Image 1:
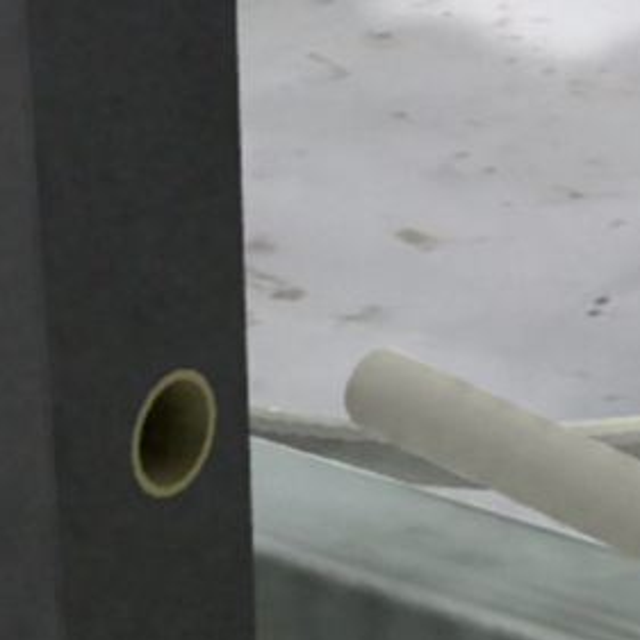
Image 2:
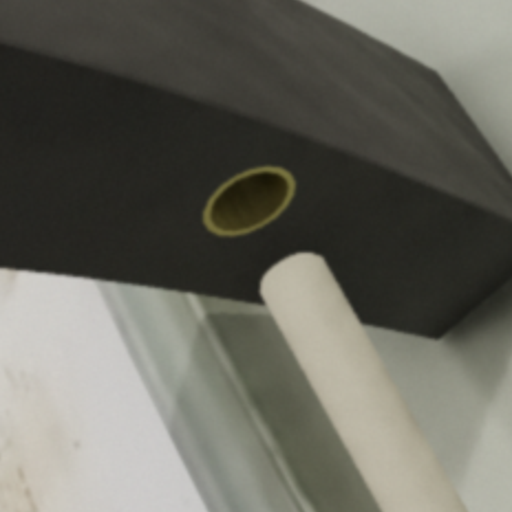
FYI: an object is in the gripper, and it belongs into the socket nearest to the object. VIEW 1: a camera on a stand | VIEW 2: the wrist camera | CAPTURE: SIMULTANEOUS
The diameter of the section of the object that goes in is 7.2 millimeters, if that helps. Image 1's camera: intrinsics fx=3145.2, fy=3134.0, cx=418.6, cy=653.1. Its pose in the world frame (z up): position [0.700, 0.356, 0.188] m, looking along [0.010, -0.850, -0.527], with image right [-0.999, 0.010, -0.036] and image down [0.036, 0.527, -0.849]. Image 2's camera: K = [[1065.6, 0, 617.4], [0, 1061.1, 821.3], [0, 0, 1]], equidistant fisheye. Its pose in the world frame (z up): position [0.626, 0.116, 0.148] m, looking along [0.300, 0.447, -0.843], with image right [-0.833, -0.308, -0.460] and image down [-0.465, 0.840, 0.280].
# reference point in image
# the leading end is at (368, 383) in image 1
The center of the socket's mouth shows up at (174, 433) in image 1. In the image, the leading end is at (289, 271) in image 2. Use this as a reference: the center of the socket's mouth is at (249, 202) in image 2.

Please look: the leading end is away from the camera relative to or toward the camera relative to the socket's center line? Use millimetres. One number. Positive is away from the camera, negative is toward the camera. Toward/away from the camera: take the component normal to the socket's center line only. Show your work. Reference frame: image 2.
Image 2: leading end at (289, 271), socket at (249, 202)
Image 1: leading end at (368, 383), socket at (174, 433)
Let g be the gap along the axis, d the offset away from image 2's camera, and s the offset to the right in image 2
s ≈ 0.0 mm
In image 2 it looks 8.5 mm out along the axis: 0.79 g + 0.61 d = 8.5
In image 1 it looks -8.8 mm across the axis (down is positive): 1.0 d - 0.03 s = -8.8
Solving: g = 17.6 mm, d = -8.8 mm
Answer: -8.8
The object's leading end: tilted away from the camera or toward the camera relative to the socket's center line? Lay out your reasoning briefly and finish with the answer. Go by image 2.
Leading end at (289, 271)
20 mm back along its center line: (379, 430)
If it were straight, that would be at (374, 422)
The difference has a component of 10.8 px away from the camera
At about 4.13 px/mm, that's 10.8 / 4.13 = 2.6 mm
Its rear end leans asin(2.6 / 20) = 7° that way, so its leading end points toward the camera
Answer: Toward
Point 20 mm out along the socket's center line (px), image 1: (361, 492)
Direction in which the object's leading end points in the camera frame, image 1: [-0.77, -0.40, 0.49]
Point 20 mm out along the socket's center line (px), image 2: (319, 325)
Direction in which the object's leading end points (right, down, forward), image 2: [-0.49, -0.86, -0.15]
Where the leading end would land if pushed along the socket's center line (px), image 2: (227, 161)
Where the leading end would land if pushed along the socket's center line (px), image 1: (203, 335)
